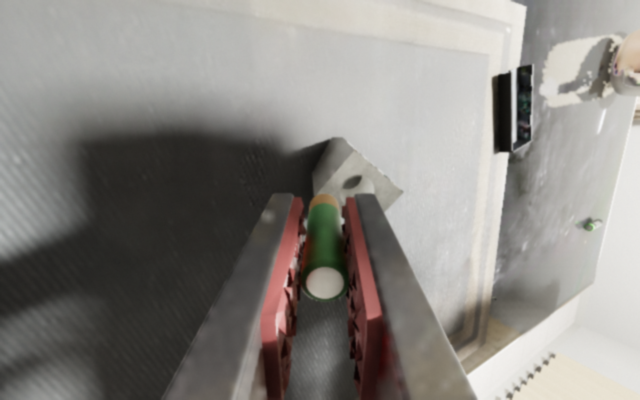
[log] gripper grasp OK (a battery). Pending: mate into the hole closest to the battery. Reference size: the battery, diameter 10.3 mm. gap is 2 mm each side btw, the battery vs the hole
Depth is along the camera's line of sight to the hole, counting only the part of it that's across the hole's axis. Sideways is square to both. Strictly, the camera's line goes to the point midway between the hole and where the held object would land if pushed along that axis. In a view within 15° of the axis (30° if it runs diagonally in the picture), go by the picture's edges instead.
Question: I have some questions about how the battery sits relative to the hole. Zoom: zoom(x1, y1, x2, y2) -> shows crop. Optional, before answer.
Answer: zoom(200, 140, 380, 320)
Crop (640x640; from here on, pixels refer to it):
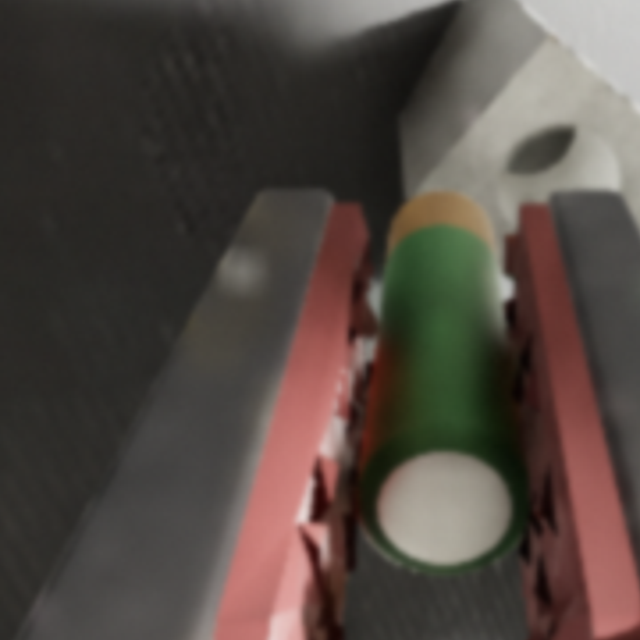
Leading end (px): [441, 233]
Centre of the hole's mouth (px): [558, 185]
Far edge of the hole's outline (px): [576, 239]
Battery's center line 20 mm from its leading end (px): [442, 322]
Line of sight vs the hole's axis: 21 degrees
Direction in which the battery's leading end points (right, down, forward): [0.01, -0.34, 0.94]
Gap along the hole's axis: 14.6 mm
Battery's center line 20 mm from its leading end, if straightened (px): [456, 321]
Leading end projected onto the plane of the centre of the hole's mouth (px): [433, 188]

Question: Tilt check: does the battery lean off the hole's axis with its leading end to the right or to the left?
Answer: Right

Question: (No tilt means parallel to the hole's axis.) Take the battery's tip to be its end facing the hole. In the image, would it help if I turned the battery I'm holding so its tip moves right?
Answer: No

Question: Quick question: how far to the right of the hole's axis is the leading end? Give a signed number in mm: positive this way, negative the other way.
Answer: -13.4

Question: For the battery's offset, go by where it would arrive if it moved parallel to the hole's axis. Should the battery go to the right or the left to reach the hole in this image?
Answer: The right
